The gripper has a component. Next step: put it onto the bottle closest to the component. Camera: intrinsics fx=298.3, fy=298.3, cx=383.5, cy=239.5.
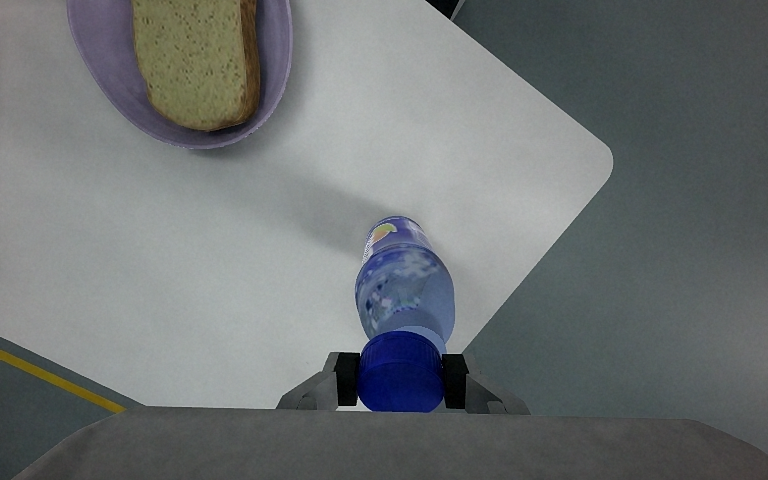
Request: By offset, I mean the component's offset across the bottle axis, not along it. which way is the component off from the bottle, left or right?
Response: left

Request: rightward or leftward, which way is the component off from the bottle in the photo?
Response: leftward

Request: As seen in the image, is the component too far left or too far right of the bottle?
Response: Too far left

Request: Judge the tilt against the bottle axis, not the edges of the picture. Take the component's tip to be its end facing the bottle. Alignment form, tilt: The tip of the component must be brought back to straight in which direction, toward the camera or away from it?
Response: The tip must be brought back 10° away from the camera.

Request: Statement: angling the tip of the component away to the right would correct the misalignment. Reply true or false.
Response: false
